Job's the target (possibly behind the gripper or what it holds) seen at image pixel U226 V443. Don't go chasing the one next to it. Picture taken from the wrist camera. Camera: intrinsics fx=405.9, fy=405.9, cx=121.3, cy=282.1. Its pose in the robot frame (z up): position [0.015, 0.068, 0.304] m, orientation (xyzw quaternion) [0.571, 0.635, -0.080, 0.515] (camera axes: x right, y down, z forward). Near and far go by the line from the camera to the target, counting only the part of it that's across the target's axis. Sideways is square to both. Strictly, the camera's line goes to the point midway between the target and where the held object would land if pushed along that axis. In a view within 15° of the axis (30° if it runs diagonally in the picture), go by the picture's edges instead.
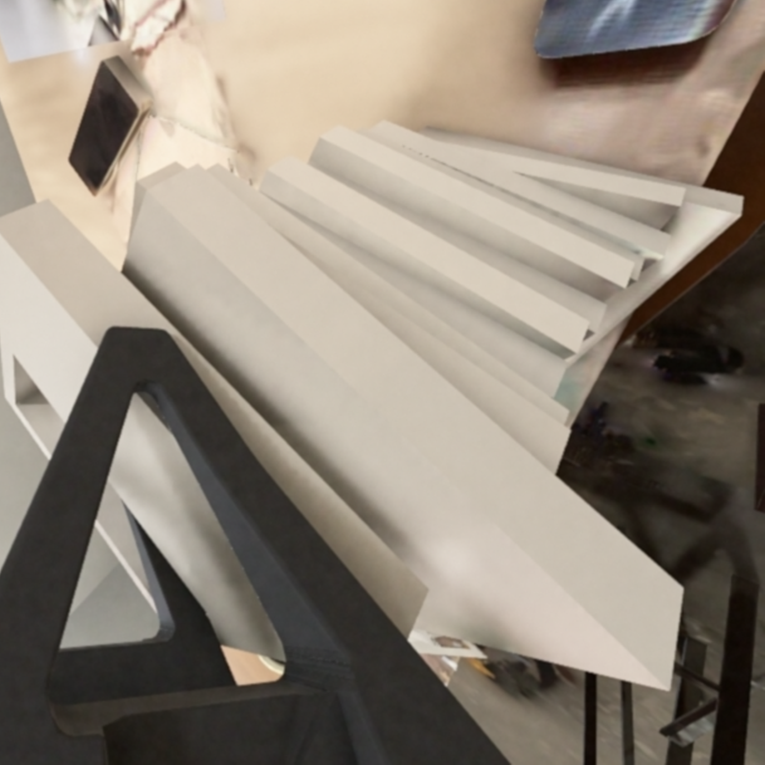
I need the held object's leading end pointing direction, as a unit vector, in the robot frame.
[0.07, -0.03, -1.00]
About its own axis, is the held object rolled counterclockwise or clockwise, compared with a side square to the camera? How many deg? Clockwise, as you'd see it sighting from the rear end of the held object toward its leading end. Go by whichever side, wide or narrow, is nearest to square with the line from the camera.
5° counterclockwise
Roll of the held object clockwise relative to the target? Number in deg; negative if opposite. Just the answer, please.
-4
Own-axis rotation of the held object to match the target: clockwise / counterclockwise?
clockwise
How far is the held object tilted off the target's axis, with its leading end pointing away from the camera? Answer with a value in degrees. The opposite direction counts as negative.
4
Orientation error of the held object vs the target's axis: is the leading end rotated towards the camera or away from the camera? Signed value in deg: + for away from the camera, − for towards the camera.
4
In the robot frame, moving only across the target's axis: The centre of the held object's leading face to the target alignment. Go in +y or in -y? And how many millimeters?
26 mm +y
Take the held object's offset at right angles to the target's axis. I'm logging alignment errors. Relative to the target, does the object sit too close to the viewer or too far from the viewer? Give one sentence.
It sits too far from the viewer.
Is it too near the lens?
No
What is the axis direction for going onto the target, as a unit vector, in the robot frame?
[0.00, 0.00, -1.00]
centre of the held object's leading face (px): (138, 431)
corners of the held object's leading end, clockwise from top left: (48, 198), (429, 589), (201, 593), (37, 376)
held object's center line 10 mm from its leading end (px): (117, 449)
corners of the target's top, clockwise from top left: (145, 188), (674, 694), (274, 594), (89, 366)
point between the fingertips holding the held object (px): (117, 385)
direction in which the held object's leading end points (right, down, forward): [0.74, -0.43, 0.52]
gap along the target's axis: 15 mm
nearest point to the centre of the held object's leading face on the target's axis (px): (194, 476)
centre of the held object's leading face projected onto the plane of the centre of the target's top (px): (168, 404)
